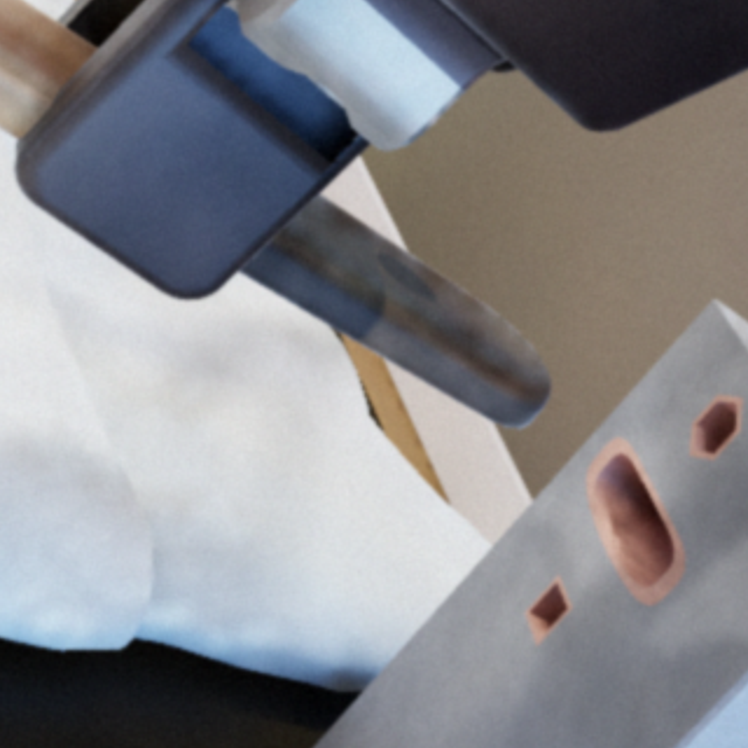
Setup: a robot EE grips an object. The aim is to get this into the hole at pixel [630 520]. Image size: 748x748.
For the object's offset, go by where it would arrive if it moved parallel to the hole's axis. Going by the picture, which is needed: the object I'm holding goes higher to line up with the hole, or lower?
lower

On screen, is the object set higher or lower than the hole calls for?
higher

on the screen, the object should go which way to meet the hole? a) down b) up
a

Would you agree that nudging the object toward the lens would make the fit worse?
No

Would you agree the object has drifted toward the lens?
No

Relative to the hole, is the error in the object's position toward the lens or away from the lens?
Away from the lens
